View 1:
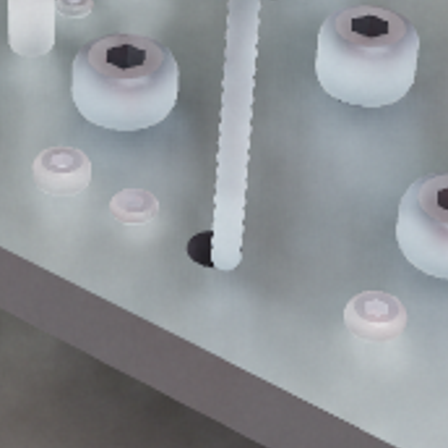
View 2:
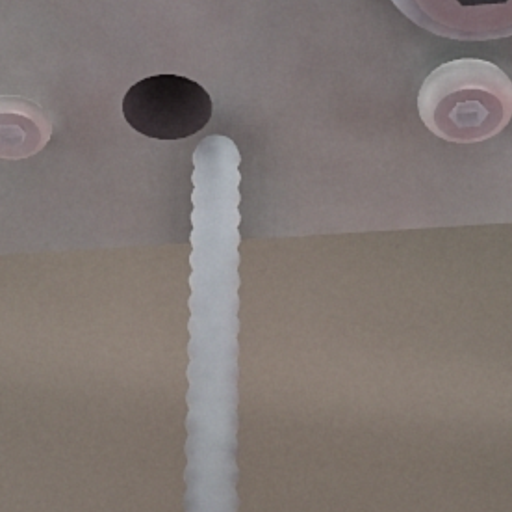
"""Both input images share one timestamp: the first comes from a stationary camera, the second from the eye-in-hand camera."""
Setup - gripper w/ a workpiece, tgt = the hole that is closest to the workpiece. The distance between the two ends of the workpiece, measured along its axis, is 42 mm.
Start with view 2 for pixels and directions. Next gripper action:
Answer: Shift the workpiece 3.4 mm left and 2.3 mm closer to the camera. Then push it straight in.
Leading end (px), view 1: [225, 262]
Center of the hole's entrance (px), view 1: [214, 249]
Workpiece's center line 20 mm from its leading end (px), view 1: [236, 109]
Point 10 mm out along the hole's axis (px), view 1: [219, 176]
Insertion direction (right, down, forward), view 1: [-0.06, 0.81, 0.58]
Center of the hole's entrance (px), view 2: [167, 107]
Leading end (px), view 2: [216, 149]
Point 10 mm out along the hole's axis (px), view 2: [163, 215]
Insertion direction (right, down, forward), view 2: [-0.02, -0.65, 0.76]
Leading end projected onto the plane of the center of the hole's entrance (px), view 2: [216, 132]
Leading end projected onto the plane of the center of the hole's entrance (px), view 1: [224, 273]
